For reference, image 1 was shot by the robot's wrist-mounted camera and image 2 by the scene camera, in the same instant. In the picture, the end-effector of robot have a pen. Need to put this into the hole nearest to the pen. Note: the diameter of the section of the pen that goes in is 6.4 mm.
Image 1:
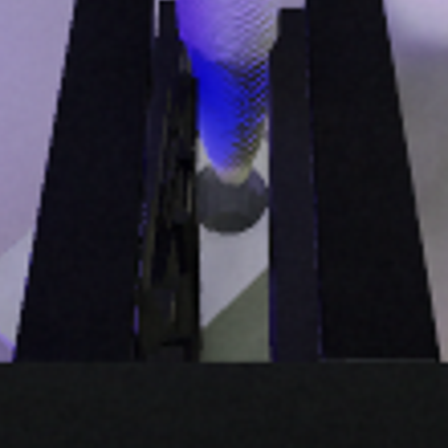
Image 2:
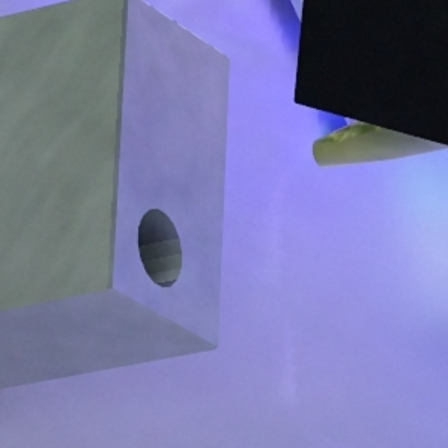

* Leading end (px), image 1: (232, 171)
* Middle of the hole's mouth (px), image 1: (228, 196)
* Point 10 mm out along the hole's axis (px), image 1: (228, 161)
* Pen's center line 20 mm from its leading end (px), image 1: (231, 94)
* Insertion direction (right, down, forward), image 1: [-0.02, 0.39, 0.92]
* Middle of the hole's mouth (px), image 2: (160, 248)
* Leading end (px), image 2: (316, 154)
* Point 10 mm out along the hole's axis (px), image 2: (234, 233)
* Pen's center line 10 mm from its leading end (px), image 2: (393, 133)
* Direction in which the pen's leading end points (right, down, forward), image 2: [-0.83, 0.26, 0.49]
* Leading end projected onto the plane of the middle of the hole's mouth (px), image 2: (135, 192)
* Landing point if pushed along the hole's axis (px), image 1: (231, 257)
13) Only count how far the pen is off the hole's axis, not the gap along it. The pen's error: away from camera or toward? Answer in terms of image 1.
Toward the camera.
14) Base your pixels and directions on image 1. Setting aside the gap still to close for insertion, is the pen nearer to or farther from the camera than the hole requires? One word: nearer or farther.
nearer
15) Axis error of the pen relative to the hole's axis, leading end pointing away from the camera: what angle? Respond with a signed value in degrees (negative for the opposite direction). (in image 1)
+3
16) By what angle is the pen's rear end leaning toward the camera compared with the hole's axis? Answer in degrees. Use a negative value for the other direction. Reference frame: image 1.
+3
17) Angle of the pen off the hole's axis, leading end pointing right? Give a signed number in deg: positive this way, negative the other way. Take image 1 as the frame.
+1
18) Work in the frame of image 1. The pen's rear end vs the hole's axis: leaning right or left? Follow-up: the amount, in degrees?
1 degree left
